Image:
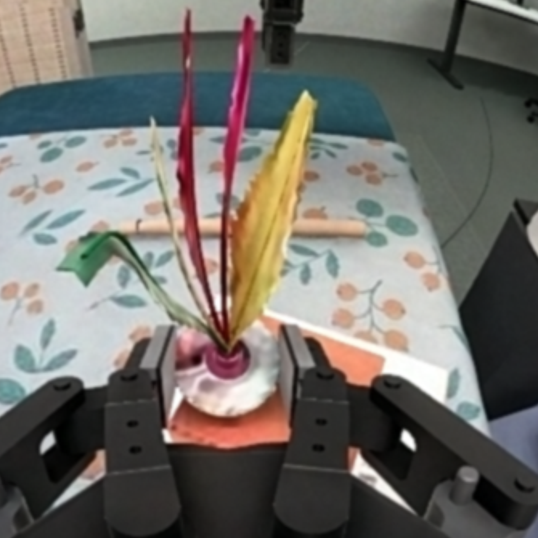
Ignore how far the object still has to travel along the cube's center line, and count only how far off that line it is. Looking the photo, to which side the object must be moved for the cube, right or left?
Right
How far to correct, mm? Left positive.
-22 mm
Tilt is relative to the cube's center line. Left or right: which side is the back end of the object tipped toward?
Right
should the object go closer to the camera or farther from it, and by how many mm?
closer to the camera, 3 mm
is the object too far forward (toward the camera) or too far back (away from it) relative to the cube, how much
too far back, 3 mm
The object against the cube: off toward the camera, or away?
away
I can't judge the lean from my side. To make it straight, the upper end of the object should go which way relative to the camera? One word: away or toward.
away
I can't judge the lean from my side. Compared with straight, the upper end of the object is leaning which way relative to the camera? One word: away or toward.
toward
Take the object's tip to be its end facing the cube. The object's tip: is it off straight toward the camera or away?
Away, by 10°.
